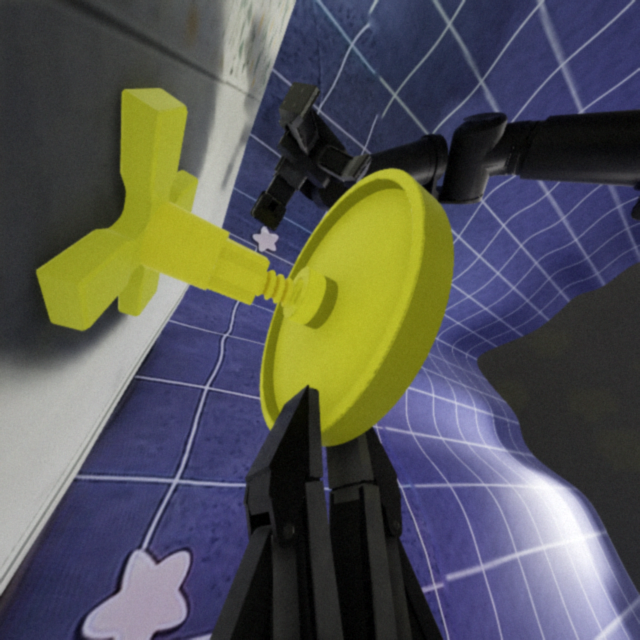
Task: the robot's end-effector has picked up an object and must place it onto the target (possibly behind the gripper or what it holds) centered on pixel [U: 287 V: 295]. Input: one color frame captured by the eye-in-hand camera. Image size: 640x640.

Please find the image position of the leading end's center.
(295, 292)
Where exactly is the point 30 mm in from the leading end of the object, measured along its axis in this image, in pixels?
(328, 307)
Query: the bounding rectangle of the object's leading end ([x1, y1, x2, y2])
[283, 266, 309, 318]
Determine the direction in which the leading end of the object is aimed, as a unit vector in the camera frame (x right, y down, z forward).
[-0.84, -0.34, -0.42]
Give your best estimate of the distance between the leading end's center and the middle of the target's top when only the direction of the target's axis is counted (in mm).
2.8 mm
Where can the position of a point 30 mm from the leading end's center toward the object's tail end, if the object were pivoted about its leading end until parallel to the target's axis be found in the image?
(328, 307)
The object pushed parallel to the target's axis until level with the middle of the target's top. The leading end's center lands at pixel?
(292, 290)
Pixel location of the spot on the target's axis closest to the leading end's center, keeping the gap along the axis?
(290, 296)
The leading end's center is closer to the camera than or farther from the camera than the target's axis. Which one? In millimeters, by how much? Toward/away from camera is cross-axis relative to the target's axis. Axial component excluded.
Can't tell exactly from this view: somewhere between 9.0 mm closer and 4.0 mm farther. I'd look again from closer, or from another side.
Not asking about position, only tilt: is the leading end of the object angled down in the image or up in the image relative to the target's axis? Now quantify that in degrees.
down, 1°
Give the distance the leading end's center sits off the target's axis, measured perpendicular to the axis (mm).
7.5 mm
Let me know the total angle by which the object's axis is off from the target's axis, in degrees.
1°
